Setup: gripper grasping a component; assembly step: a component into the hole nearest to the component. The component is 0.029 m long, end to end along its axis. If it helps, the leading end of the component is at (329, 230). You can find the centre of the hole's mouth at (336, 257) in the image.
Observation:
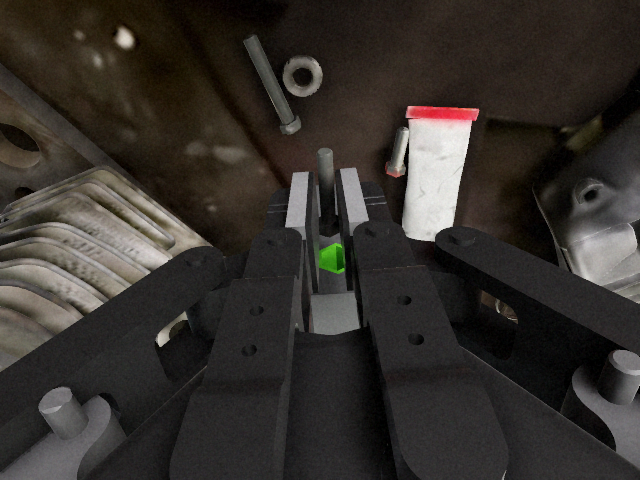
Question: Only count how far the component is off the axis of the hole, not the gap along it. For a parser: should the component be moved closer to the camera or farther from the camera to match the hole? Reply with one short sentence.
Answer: It should be moved farther from the camera.

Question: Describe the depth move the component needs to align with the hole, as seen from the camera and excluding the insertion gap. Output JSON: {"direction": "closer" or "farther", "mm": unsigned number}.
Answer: {"direction": "farther", "mm": 4.0}

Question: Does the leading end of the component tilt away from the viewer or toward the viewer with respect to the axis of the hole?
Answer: Toward

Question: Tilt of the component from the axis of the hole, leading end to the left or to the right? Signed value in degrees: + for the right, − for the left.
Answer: 1

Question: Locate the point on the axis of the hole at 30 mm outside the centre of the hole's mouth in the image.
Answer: (334, 195)

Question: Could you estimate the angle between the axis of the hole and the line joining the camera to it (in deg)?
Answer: 44

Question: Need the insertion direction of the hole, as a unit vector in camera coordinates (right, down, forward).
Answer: [0.05, 0.72, 0.69]

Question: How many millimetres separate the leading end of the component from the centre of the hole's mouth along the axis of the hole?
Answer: 17.8 mm

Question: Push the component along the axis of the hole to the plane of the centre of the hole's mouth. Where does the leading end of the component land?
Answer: (331, 265)

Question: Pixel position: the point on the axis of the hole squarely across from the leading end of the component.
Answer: (335, 222)
